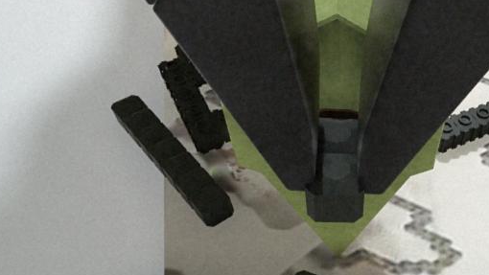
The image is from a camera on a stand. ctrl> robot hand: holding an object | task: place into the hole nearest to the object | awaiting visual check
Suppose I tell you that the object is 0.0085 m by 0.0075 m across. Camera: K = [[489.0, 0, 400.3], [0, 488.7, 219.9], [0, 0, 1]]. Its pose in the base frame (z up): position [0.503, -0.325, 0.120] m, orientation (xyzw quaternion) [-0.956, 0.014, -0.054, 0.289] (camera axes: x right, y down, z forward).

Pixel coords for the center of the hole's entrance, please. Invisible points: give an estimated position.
[337, 128]

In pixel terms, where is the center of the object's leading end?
[338, 131]

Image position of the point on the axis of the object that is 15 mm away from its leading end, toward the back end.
[335, 203]

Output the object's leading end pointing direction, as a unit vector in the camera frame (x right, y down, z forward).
[-0.05, -0.81, 0.59]

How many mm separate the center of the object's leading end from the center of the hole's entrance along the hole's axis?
8 mm

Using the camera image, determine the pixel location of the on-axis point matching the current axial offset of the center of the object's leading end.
[336, 161]

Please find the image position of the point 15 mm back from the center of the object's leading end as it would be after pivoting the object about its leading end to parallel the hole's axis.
[336, 206]

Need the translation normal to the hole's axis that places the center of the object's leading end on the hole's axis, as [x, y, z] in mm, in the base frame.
[-0.3, 0.0, -7.4]

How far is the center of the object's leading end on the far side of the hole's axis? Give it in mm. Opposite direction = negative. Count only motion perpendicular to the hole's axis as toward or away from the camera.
-7

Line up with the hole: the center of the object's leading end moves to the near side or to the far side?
Far side

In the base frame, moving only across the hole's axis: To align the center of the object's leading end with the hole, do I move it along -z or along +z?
-z

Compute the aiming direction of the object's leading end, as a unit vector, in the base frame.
[0.02, 1.00, -0.04]

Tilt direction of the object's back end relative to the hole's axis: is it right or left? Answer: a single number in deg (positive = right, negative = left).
-1

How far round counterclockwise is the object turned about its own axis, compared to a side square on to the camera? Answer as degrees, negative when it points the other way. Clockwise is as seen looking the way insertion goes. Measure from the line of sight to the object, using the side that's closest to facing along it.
2
